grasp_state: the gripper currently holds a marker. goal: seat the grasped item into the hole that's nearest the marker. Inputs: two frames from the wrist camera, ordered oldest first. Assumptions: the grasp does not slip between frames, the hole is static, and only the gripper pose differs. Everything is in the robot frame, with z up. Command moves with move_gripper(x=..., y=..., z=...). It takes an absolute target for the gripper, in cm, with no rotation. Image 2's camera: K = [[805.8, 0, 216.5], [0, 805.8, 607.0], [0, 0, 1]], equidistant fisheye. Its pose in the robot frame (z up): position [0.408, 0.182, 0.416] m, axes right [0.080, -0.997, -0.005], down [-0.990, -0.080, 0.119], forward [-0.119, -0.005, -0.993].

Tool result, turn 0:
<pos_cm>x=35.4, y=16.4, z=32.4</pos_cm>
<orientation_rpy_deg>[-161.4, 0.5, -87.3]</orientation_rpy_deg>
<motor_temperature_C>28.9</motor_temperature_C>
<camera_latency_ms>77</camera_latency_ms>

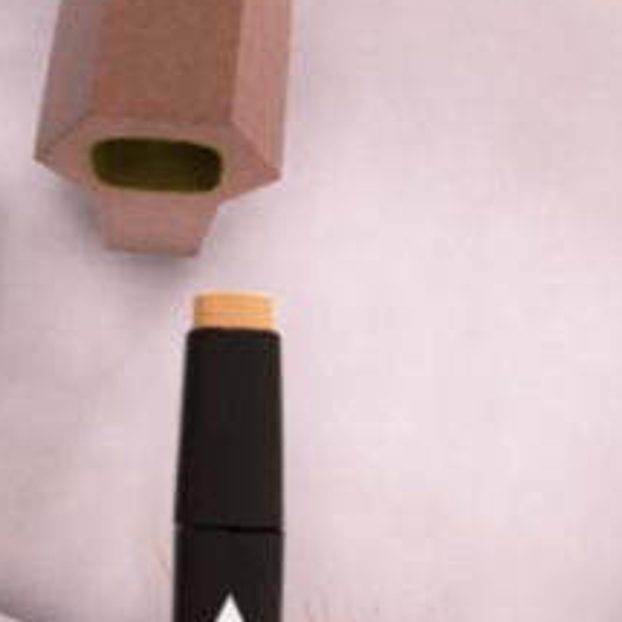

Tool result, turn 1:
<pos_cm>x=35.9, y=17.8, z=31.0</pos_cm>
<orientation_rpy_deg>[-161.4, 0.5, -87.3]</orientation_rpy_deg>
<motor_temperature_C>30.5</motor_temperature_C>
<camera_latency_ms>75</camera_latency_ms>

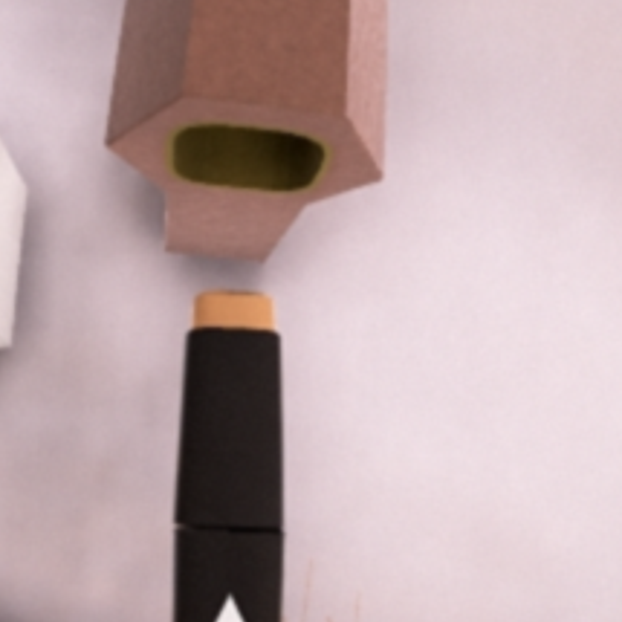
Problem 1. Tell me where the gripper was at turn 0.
x=35.4, y=16.4, z=32.4

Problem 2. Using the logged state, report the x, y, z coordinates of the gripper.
x=35.9, y=17.8, z=31.0

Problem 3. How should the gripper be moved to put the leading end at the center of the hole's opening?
move_gripper(x=37.9, y=17.8, z=31.0)
